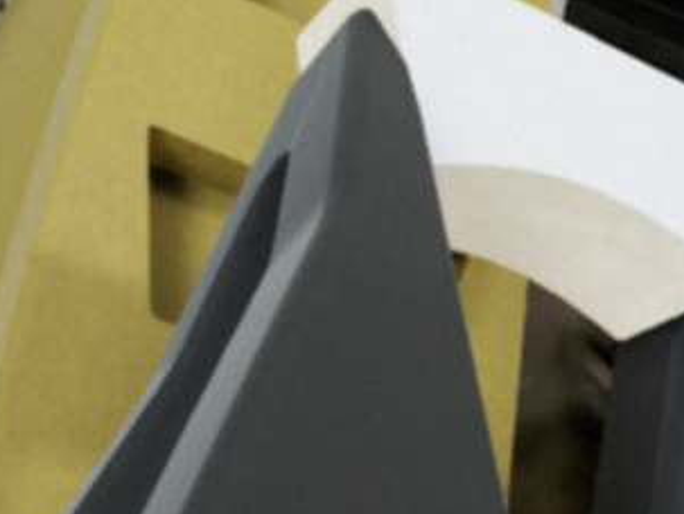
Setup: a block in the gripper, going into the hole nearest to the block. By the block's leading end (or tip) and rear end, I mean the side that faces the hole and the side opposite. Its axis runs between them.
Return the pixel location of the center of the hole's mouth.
[303, 276]

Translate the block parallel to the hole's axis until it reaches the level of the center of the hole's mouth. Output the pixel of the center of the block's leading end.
[292, 301]

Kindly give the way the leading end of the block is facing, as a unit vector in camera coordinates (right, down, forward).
[-0.56, 0.42, 0.71]

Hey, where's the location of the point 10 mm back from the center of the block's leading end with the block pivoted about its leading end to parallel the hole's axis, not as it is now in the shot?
[553, 173]

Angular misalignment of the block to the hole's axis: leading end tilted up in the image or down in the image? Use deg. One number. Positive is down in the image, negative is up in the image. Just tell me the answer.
5

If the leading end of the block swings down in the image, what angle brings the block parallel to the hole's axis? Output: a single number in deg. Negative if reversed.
-5

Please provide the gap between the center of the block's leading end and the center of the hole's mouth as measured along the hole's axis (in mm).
43.0 mm

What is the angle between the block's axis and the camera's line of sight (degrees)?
43°

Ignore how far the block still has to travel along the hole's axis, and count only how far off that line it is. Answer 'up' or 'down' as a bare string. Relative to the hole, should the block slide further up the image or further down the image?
up

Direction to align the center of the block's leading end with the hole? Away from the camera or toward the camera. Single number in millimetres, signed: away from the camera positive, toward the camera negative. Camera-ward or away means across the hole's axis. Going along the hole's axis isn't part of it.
3.3

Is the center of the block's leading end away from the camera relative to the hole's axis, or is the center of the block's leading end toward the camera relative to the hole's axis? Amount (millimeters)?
toward, 3.3 mm

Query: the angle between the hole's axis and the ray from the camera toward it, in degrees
33°

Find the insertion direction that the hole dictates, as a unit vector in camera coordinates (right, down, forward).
[-0.61, 0.34, 0.71]
